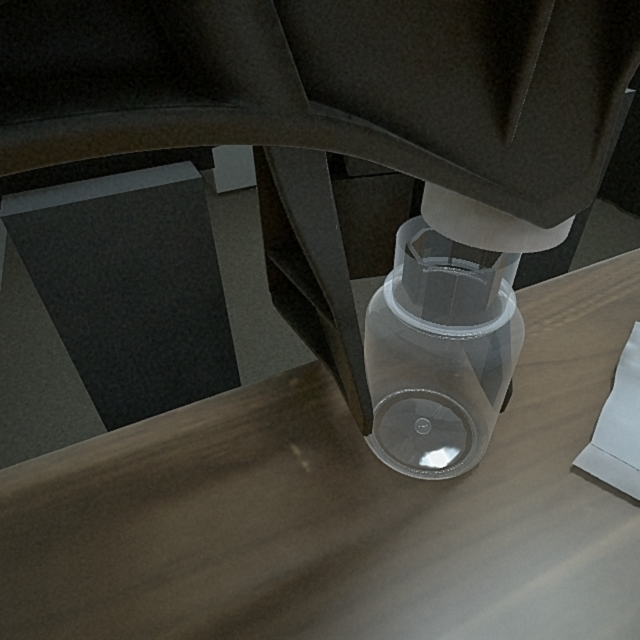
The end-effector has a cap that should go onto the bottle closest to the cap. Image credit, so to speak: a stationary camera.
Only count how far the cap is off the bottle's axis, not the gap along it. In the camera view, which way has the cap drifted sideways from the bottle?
To the right
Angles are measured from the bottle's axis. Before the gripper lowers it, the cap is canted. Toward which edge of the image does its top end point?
Right
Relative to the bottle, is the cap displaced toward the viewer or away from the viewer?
Away from the viewer
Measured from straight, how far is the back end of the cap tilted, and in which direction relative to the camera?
2°, away from the camera
